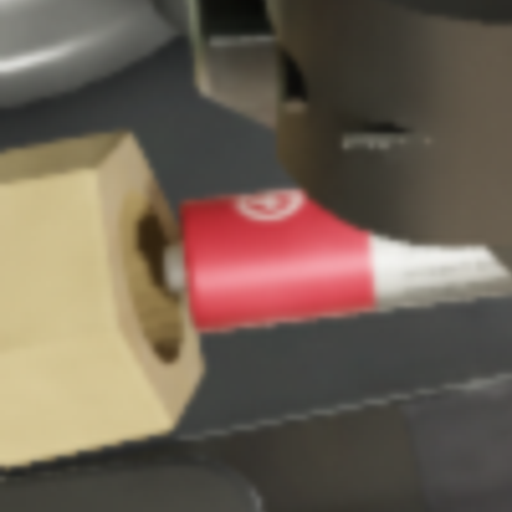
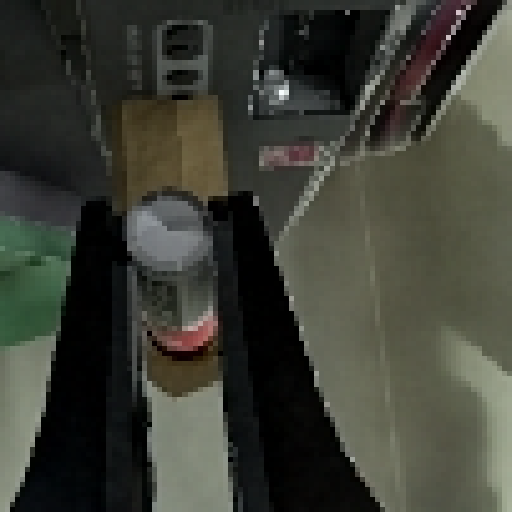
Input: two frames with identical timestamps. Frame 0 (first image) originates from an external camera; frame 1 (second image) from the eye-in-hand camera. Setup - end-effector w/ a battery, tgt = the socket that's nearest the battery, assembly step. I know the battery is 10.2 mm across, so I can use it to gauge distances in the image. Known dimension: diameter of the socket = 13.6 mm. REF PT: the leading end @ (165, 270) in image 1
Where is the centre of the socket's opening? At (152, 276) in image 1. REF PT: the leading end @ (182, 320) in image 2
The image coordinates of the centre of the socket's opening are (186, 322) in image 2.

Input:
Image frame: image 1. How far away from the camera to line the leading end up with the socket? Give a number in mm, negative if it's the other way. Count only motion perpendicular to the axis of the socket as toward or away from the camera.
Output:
-0.6
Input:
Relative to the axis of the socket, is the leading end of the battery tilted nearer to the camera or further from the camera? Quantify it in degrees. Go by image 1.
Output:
12° nearer
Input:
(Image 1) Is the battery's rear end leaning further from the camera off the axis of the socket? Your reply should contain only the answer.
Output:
Yes
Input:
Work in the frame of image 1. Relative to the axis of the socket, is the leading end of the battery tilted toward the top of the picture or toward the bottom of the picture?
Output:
Up
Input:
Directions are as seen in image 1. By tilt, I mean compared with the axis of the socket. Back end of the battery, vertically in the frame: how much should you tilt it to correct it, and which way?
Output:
6°, up
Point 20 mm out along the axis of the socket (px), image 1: (435, 219)
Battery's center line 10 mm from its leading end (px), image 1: (313, 253)
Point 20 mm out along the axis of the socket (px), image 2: (188, 322)
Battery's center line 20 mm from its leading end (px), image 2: (177, 286)
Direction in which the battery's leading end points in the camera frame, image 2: [-0.04, 0.24, 0.97]
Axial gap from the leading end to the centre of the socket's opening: 0.8 mm
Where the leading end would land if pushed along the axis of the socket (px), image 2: (182, 320)
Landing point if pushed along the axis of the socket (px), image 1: (153, 272)
